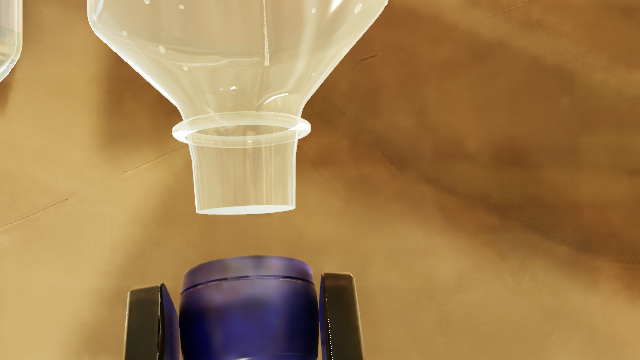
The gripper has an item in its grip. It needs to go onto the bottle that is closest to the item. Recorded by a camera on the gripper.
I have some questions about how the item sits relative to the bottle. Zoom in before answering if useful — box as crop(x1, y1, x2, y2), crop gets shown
crop(120, 150, 330, 360)
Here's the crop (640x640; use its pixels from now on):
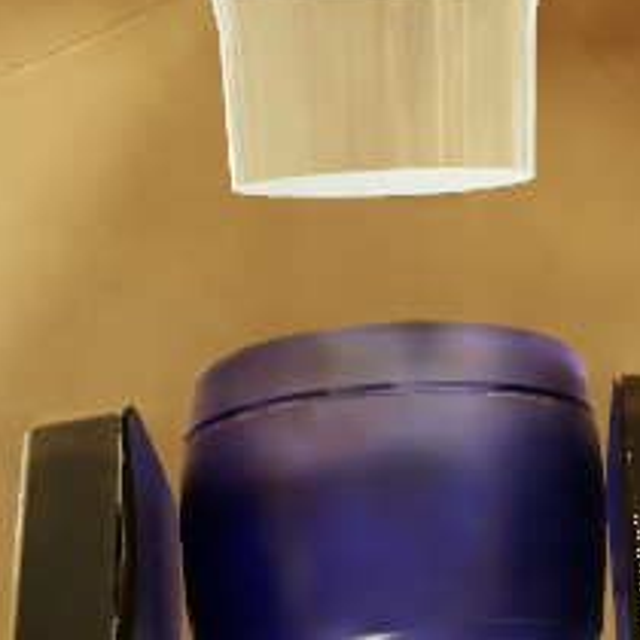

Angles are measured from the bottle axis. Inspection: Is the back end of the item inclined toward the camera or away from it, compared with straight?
The back end is inclined 16° toward the camera.

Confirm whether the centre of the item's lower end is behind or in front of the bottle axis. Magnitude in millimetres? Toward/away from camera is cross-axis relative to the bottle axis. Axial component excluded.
Can't tell exactly from this view: somewhere between 3 mm in front and 10 mm behind. A closer look or another angle would help.

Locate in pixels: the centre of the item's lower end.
(390, 374)

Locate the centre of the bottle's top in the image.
(385, 184)

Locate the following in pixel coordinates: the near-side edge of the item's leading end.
(387, 318)

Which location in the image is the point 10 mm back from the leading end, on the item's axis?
(395, 507)

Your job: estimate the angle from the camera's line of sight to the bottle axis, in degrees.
85

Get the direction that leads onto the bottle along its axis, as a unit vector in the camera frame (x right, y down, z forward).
[-0.06, -0.99, 0.12]

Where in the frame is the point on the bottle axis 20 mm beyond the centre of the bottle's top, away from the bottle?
(398, 452)

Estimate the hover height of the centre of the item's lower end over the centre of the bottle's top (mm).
14

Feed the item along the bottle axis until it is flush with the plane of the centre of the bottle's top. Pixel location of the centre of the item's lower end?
(381, 186)

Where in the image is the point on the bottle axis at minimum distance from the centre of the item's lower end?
(394, 375)

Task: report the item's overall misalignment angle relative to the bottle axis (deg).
16
